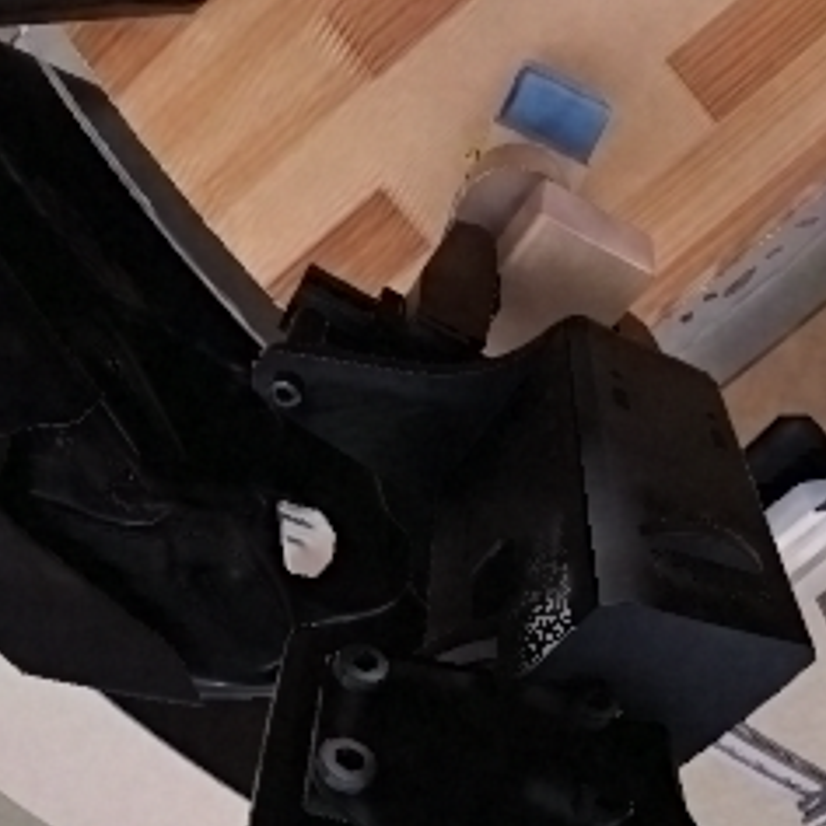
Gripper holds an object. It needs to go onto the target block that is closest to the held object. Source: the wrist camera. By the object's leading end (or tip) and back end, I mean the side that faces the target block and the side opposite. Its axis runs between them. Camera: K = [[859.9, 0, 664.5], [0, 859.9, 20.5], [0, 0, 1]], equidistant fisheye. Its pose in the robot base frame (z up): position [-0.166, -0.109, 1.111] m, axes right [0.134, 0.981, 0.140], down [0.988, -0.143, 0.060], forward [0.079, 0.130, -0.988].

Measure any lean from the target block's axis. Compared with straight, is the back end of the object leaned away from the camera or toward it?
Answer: Away from the camera

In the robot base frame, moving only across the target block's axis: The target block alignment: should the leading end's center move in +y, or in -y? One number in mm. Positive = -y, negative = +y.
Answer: 1.4

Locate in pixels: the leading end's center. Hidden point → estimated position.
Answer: (529, 294)

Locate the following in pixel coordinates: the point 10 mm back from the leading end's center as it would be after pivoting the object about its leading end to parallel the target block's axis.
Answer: (529, 311)

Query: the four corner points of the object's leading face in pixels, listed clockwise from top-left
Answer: (544, 173), (655, 235), (518, 393), (417, 344)

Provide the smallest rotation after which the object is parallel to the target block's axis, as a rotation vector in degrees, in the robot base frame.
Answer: [-7, -17, 0]

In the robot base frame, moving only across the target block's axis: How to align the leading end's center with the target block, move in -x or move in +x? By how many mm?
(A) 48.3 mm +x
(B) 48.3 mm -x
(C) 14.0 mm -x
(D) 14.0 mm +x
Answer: C

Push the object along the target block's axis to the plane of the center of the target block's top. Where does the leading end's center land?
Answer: (530, 277)

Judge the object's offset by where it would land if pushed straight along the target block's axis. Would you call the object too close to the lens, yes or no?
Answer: No

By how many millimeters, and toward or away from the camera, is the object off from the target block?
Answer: 13.3 mm away from the camera.

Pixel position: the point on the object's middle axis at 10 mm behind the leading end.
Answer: (526, 322)

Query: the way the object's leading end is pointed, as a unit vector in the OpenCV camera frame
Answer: [-0.05, -0.36, 0.93]

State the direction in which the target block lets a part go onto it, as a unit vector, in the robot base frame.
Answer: [0.00, 0.00, -1.00]

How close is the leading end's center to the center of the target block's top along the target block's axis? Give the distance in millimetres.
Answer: Can't tell exactly at this size: roughly 6 to 28 mm. A closer look would help.

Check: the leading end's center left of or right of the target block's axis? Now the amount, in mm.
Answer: 4.6 mm right

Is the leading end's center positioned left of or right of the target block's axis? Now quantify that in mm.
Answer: 4.6 mm right

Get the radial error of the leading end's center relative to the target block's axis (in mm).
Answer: 14.1
